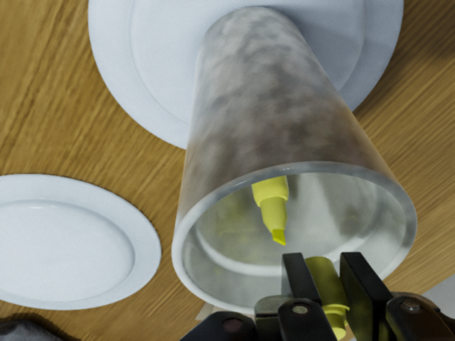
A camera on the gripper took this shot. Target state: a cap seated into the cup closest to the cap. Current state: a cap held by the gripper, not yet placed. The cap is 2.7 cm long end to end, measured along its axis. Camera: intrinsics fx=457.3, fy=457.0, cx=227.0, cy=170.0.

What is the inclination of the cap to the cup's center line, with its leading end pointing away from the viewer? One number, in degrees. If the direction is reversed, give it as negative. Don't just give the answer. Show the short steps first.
Leading end at (313, 268)
10 mm back along its center line: (319, 291)
If it were straight, that would be at (319, 291)
The difference has a component of 0.3 px toward the viewer
At about 1.47 px/mm, that's 0.3 / 1.47 = 0.2 mm
Its back end leans asin(0.2 / 10) = 1° that way, so its leading end points away from the viewer
=> 1
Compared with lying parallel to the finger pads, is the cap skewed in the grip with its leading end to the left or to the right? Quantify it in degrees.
Left, 4°
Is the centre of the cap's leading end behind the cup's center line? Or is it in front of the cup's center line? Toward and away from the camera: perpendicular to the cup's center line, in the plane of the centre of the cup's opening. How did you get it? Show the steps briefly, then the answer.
Leading end at (313, 268), cup at (294, 254)
Gap along the axis ≈ 2.3 mm
Pushed straight in, it lands at (311, 263)
Its miss has a component of 12.8 px away from the viewer
Scale that way ≈ 1.55 px/mm
Offset = 12.8 / 1.55 = 8.3 mm
=> Behind
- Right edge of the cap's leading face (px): (333, 264)
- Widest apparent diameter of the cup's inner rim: 227 px
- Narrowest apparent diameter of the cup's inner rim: 134 px
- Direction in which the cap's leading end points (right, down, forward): [-0.09, -0.66, 0.75]
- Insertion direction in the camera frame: [-0.08, -0.68, 0.73]
